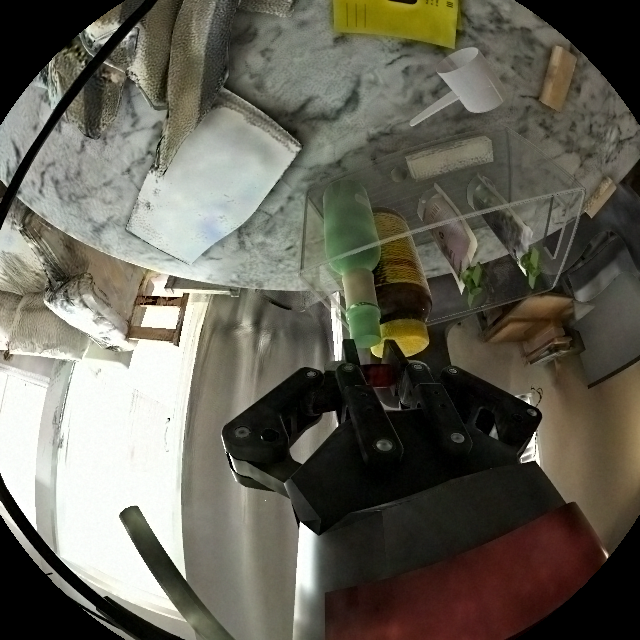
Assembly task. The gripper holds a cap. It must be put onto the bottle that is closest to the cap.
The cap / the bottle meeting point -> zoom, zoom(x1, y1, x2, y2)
zoom(300, 280, 430, 410)
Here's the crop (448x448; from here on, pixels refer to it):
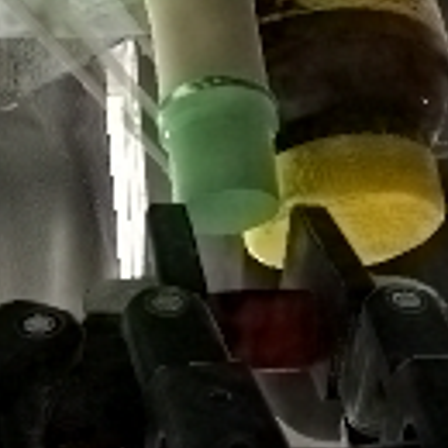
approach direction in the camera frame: [-0.02, -0.86, 0.51]
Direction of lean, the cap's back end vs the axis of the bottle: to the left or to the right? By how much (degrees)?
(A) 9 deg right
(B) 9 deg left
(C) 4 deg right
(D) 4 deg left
D
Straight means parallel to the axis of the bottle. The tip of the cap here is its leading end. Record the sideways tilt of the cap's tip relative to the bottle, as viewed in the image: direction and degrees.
Right, 4°
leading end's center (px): [247, 296]
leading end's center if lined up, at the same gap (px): [240, 323]
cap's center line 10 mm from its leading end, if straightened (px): [253, 350]
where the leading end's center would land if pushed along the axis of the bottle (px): [234, 178]
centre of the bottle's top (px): [228, 213]
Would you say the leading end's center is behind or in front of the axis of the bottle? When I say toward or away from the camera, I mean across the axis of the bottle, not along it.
in front
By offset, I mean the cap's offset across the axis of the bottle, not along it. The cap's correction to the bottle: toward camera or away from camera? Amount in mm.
Away from camera, 15.1 mm.
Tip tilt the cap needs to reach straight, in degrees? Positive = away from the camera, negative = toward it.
+14°
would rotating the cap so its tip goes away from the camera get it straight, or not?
yes
